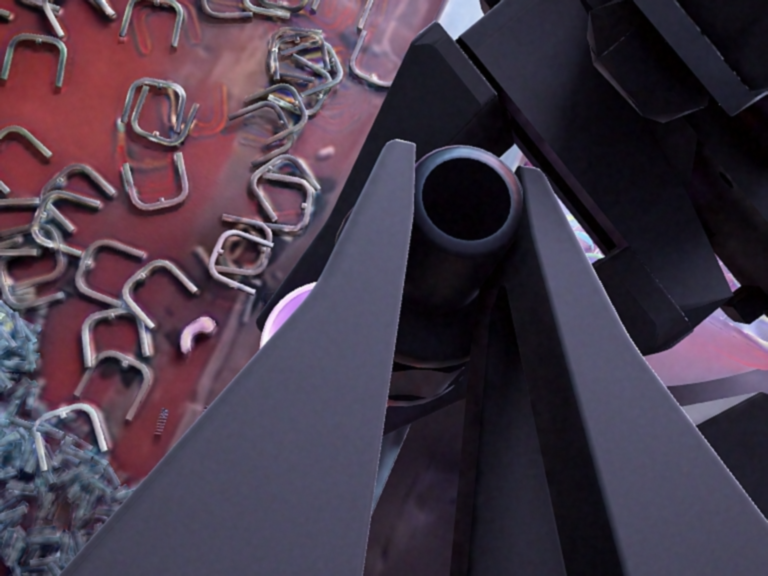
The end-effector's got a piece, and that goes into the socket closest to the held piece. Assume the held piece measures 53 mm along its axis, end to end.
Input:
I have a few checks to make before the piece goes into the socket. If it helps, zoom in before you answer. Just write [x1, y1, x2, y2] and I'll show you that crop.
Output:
[220, 120, 570, 470]
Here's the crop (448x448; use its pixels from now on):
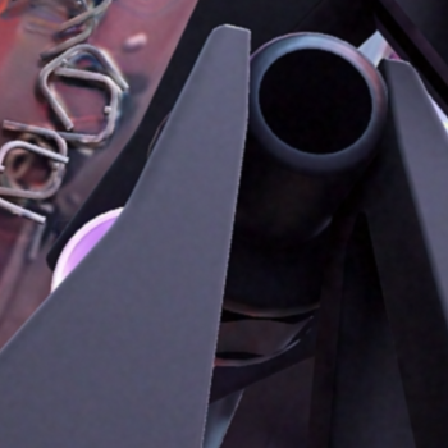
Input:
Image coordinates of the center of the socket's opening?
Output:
[146, 297]
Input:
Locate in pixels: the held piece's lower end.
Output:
[227, 266]
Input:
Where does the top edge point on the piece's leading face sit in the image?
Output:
[225, 170]
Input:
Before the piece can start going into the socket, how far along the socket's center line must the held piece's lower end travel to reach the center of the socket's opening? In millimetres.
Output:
Can't tell exactly when looking along the axis: about 21 to 40 mm. A side view would help.
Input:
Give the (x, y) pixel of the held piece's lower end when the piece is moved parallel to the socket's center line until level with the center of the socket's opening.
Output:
[198, 302]
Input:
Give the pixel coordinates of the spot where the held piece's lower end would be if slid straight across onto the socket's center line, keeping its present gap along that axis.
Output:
[164, 259]
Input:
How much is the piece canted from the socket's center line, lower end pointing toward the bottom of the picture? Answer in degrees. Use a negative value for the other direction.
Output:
6.4
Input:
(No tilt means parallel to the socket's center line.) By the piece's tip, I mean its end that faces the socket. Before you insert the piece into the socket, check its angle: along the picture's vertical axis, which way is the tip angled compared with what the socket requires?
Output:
Down
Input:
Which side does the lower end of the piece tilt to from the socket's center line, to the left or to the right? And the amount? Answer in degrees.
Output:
0.6° left
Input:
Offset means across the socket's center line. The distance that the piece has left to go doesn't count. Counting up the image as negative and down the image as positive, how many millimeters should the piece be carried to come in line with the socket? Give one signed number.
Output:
-0.7 mm
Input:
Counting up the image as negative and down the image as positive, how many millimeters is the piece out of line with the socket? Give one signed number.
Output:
+0.7 mm
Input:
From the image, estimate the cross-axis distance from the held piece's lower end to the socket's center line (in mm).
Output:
8.5
